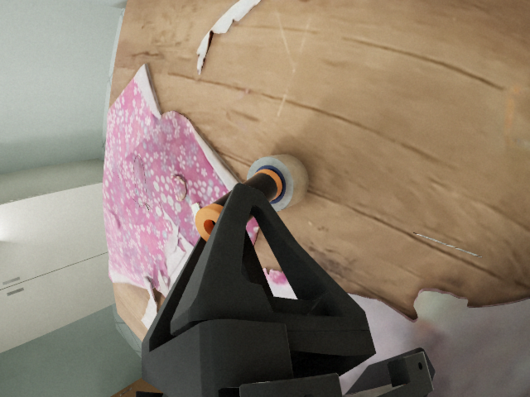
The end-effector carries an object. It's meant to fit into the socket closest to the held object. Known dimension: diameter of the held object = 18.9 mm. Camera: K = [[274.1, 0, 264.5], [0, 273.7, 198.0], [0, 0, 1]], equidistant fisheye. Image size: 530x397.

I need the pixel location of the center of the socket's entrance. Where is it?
(268, 184)
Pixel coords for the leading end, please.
(267, 184)
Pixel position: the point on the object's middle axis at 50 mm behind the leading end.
(220, 221)
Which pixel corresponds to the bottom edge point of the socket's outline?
(273, 201)
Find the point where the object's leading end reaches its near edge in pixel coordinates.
(281, 180)
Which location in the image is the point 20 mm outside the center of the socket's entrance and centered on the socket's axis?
(248, 190)
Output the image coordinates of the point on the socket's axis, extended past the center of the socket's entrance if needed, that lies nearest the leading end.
(265, 185)
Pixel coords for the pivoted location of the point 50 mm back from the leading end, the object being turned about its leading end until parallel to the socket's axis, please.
(207, 201)
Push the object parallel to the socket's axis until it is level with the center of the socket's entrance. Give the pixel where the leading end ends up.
(270, 183)
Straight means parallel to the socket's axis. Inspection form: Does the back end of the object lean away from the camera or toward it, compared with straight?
The back end leans 4° toward the camera.
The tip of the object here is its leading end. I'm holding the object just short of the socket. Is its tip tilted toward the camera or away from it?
Away from the camera.
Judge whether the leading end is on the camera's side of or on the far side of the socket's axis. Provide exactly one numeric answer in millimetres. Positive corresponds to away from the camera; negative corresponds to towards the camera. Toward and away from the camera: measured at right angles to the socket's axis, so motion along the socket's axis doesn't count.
-1.5
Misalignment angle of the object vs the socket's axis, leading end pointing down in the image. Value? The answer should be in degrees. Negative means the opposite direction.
-12
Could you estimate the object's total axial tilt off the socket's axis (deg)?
12 degrees
